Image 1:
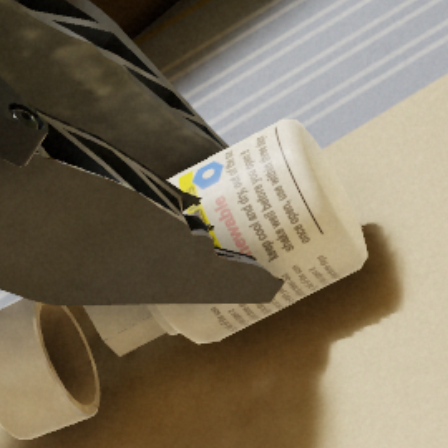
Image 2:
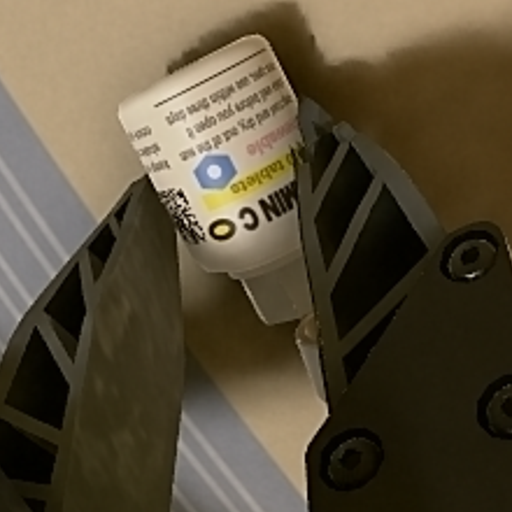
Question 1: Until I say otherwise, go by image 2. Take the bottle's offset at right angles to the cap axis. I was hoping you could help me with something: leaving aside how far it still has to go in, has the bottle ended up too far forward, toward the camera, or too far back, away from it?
back
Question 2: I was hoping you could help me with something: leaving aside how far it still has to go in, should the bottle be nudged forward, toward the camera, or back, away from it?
forward
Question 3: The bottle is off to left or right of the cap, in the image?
Left
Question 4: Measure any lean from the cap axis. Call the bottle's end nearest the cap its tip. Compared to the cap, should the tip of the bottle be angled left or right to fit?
Left.
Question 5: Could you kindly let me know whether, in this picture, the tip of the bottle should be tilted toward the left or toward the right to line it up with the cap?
The tip should be tilted toward the left.
